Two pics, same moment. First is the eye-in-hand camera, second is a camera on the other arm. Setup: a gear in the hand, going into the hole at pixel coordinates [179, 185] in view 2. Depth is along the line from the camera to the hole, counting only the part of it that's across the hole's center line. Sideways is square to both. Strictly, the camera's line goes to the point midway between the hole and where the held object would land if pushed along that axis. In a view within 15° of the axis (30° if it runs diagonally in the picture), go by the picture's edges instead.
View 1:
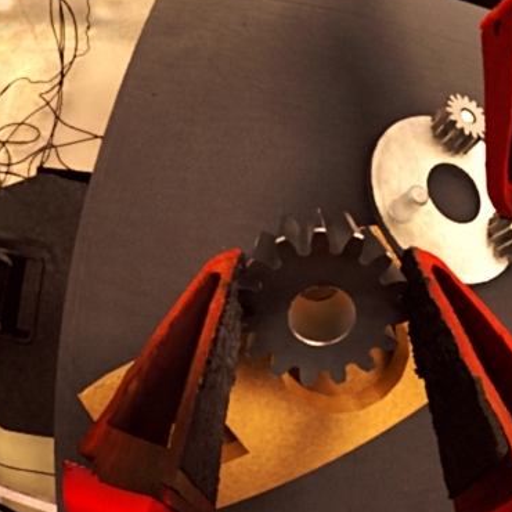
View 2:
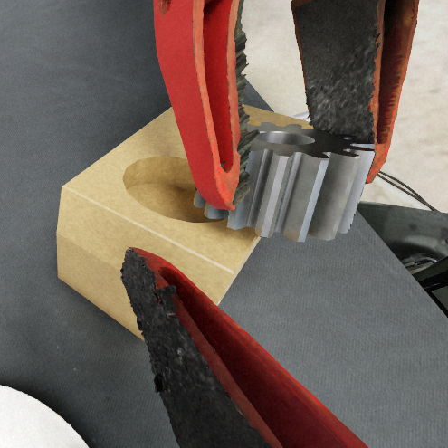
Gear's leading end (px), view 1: [317, 277]
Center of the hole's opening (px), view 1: [345, 356]
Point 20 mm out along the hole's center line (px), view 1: [356, 378]
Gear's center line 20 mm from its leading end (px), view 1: [320, 307]
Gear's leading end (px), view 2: [264, 210]
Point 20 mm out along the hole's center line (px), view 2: [194, 142]
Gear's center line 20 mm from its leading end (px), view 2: [278, 152]
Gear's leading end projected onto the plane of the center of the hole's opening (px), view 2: [254, 228]
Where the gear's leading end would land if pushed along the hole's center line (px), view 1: [314, 274]
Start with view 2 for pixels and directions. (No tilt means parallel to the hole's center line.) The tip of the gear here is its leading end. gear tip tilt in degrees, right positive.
10
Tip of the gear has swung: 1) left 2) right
2
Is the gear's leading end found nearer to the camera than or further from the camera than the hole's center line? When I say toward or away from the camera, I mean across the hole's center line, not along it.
Nearer
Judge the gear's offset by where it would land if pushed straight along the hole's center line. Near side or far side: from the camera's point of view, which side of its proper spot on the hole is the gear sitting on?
Near side
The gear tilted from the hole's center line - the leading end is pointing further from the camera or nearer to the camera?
Nearer
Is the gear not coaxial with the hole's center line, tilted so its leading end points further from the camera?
No
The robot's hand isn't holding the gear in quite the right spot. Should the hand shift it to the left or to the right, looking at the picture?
It should shift it to the left.
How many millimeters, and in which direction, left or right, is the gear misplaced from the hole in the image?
27.6 mm, right
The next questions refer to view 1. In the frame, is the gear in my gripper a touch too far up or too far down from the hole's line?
up
